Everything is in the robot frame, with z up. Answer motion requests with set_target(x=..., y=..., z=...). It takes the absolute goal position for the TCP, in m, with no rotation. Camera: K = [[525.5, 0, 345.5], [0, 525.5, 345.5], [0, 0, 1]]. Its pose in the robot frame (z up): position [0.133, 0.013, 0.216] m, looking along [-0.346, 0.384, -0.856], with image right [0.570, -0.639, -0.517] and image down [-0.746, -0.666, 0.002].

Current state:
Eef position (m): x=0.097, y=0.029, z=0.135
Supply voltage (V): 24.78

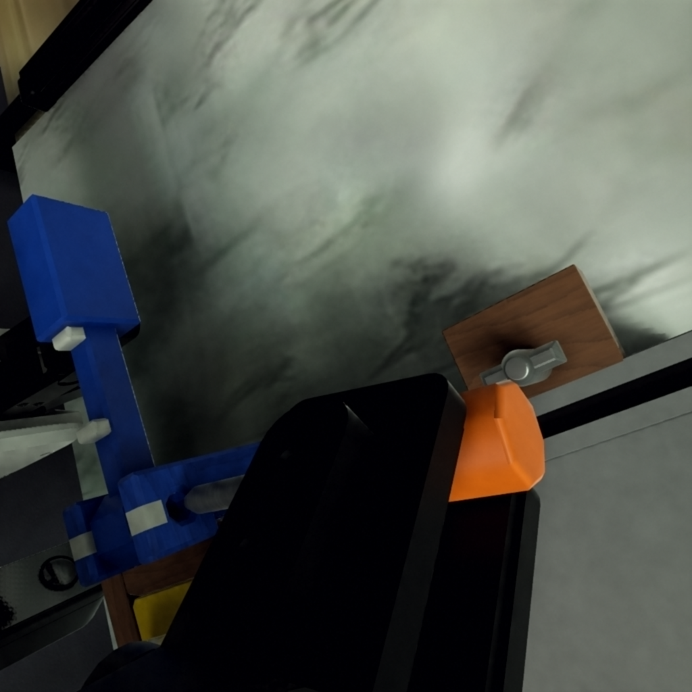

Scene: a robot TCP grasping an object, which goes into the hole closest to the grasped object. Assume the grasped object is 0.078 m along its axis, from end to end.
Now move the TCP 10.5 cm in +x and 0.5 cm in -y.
set_target(x=0.202, y=0.024, z=0.135)
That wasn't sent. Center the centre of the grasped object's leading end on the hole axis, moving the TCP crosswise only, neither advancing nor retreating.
set_target(x=0.097, y=0.029, z=0.135)
